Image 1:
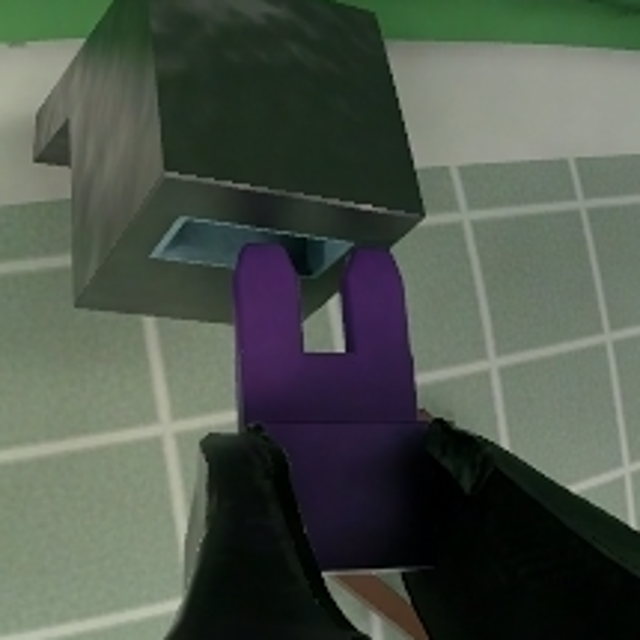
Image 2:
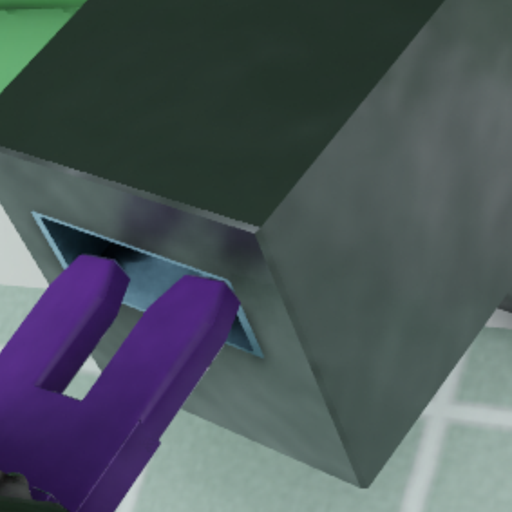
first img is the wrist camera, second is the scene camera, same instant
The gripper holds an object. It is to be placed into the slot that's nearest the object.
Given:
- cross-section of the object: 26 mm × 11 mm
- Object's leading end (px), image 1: [316, 248]
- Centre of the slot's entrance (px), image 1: [253, 249]
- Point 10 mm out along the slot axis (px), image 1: [259, 309]
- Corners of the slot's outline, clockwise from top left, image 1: [186, 219], [346, 243], [310, 276], [157, 256]
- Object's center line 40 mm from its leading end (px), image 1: [334, 522]
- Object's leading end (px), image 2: [159, 274]
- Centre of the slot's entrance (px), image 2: [143, 282]
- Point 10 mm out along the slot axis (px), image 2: [88, 349]
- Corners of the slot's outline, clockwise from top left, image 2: [39, 216], [221, 280], [254, 352], [78, 283]
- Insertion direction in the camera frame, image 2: [0.60, -0.73, 0.31]
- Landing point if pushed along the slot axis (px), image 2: [172, 258]
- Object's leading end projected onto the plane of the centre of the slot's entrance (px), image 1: [314, 235]
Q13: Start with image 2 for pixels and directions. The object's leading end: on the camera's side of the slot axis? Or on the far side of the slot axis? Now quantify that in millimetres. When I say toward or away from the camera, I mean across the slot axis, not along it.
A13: Camera's side, 10 mm
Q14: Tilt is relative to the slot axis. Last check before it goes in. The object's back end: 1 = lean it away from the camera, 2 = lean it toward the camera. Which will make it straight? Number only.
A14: 2
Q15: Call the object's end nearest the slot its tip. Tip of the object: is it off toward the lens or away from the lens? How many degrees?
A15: Toward the lens, 4°
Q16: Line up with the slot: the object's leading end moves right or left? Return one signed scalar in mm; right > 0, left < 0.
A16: -1
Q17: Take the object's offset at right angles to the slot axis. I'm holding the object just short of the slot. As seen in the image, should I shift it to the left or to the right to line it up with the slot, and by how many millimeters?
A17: To the left, 1 mm
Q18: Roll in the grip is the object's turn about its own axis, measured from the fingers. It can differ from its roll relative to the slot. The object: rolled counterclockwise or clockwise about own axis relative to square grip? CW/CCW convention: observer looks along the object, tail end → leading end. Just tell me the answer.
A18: Counterclockwise
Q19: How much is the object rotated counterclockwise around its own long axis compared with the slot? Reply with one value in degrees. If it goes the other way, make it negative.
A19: 12
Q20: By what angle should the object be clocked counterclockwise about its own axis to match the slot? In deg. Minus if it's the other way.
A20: -12
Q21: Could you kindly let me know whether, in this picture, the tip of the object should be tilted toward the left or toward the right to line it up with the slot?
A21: The tip should be tilted toward the right.
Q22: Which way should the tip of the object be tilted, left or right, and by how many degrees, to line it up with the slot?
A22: Right, 4 degrees
